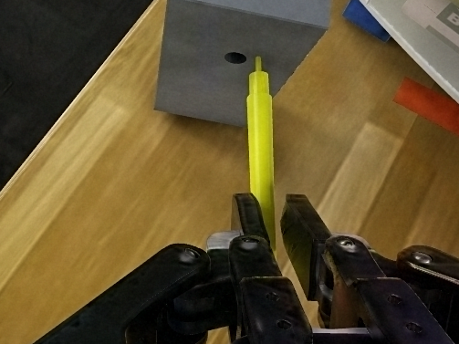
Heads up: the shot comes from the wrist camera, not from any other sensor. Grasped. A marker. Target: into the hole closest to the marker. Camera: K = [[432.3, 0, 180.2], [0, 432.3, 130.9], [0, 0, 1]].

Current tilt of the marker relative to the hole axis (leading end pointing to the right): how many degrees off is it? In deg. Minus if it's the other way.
-8
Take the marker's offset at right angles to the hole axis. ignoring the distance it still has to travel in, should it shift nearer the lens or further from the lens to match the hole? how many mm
further from the lens, 7 mm
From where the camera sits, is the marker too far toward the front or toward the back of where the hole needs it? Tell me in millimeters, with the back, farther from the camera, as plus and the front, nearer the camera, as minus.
-7 mm
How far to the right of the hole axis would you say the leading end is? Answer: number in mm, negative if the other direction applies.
10
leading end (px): (258, 56)
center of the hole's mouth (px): (235, 58)
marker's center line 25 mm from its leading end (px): (259, 107)
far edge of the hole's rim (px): (234, 63)
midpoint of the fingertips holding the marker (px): (264, 216)
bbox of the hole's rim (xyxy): [224, 52, 246, 63]
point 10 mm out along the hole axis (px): (232, 76)
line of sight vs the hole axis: 60°
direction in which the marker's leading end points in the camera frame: [0.03, -0.94, 0.34]
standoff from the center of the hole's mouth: 2 mm
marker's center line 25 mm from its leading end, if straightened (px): (252, 106)
